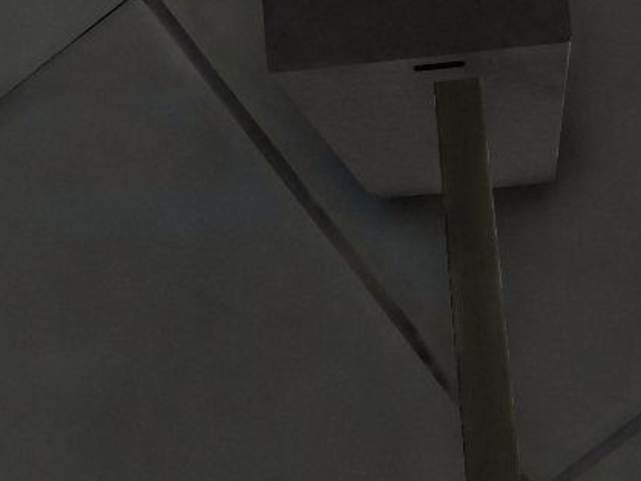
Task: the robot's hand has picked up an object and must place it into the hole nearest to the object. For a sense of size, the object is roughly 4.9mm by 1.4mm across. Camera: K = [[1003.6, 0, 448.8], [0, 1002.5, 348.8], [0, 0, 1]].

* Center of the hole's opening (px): (439, 66)
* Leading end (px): (457, 82)
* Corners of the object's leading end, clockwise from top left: (432, 82), (480, 76), (481, 83), (434, 89)
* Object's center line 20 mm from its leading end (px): (474, 266)
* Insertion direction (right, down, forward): [-0.08, -1.00, 0.05]
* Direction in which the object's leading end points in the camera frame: [-0.08, -0.95, 0.29]
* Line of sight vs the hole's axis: 71°
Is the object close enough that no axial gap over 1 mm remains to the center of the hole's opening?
No
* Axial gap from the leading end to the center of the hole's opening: 3.3 mm
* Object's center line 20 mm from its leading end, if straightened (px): (473, 278)
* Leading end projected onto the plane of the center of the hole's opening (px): (454, 51)
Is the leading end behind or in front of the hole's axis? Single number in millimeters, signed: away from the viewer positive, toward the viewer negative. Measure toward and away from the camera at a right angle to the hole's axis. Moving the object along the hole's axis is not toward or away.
-4.2
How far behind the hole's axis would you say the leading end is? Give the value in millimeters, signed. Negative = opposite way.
-4.2
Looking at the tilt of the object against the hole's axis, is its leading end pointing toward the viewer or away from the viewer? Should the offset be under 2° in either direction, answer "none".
Away
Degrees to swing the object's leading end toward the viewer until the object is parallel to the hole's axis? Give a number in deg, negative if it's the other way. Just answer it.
+14
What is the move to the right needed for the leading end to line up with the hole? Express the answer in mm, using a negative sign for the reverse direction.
-1.7
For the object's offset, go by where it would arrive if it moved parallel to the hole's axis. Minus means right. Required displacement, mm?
1.7 mm
